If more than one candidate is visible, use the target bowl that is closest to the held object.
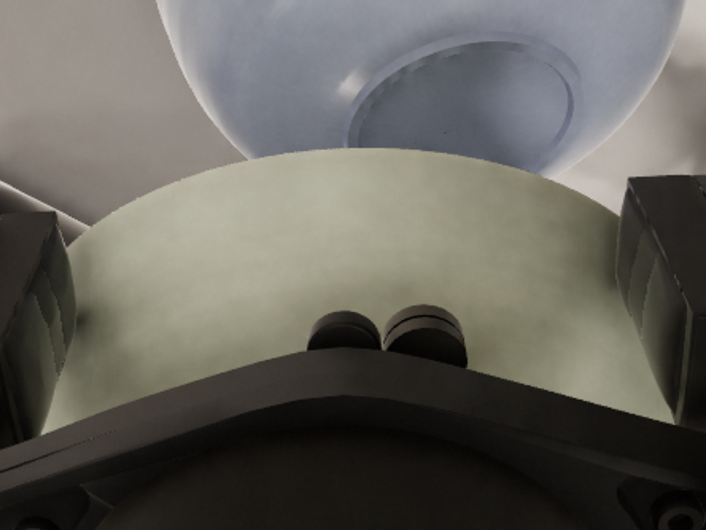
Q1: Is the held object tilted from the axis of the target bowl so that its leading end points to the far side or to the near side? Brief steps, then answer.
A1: Leading end at (353, 363)
10 mm back along its center line: (355, 406)
If it were straight, that would be at (361, 407)
The difference has a component of 1.3 px to the near side
At about 2.46 px/mm, that's 1.3 / 2.46 = 0.5 mm
Its back end leans asin(0.5 / 10) = 3° that way, so its leading end points to the far side
Final answer: Far side
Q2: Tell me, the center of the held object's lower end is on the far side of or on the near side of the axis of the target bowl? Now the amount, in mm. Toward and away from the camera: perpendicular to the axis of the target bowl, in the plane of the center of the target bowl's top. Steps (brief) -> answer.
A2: Leading end at (353, 363), target bowl at (465, 128)
Gap along the axis ≈ 50.7 mm
Pushed straight on, it lands at (319, 172)
Its miss has a component of 9.9 px to the far side
Scale that way ≈ 2.85 px/mm
Offset = 9.9 / 2.85 = 3.5 mm
Final answer: Far side, 3.5 mm
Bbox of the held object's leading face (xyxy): [26, 141, 683, 510]
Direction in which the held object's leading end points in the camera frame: [-0.01, -0.78, 0.63]
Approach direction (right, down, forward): [-0.13, -0.79, 0.60]
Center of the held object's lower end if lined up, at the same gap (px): (518, 318)
